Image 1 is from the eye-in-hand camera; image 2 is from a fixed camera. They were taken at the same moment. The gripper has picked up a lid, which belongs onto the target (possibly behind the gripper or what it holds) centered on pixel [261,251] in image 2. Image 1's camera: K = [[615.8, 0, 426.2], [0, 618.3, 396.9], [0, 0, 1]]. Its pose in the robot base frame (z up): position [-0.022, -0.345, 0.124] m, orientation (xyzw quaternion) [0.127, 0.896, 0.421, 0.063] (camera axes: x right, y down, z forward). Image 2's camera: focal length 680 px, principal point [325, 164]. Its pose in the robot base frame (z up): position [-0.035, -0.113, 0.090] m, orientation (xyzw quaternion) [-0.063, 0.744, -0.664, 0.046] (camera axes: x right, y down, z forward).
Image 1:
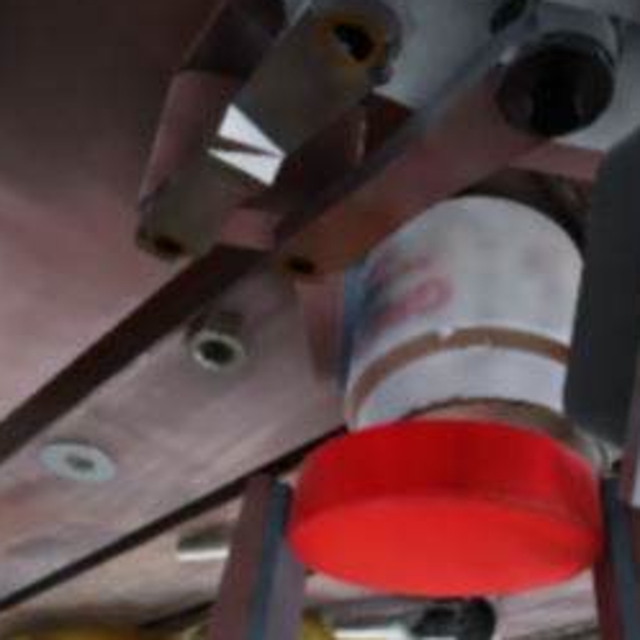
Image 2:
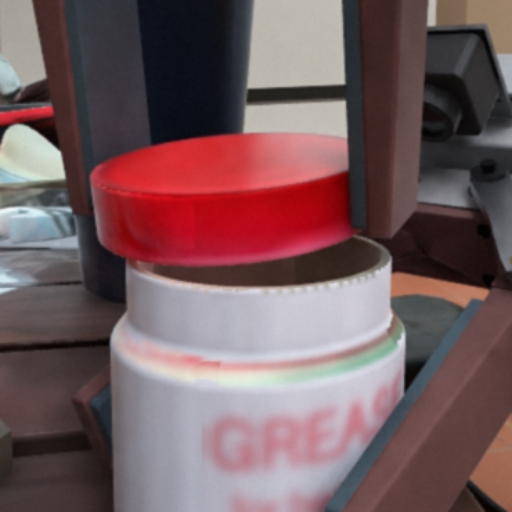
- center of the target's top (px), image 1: [481, 479]
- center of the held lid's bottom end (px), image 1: [445, 492]
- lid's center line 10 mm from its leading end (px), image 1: [444, 543]
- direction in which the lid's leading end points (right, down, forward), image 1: [0.02, -0.85, 0.53]
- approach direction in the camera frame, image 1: [0.01, -0.77, 0.64]
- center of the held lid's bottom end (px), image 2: [240, 216]
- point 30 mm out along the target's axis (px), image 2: [261, 97]
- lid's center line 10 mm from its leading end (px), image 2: [236, 169]
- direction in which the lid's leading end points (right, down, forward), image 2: [0.05, 0.97, 0.22]
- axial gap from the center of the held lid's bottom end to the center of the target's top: 5.5 mm
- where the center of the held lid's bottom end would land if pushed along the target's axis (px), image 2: [240, 242]
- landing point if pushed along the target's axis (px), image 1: [444, 467]
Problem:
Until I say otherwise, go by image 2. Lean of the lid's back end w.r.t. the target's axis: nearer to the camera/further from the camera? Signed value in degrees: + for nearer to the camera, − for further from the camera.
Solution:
6
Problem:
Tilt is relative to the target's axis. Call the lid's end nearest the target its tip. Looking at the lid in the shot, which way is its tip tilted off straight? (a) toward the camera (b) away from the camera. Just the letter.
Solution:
b
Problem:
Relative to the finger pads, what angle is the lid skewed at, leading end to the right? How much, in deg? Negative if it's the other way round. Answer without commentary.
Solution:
0
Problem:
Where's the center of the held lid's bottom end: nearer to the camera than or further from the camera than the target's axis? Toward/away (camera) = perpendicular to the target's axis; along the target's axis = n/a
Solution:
further
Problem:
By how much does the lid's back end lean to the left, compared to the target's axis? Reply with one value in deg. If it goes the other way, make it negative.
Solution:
5
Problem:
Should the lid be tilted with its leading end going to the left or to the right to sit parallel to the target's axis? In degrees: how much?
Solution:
5° left
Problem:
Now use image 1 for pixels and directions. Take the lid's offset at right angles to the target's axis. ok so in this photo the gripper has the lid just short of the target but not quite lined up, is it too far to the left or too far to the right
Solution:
too far to the left
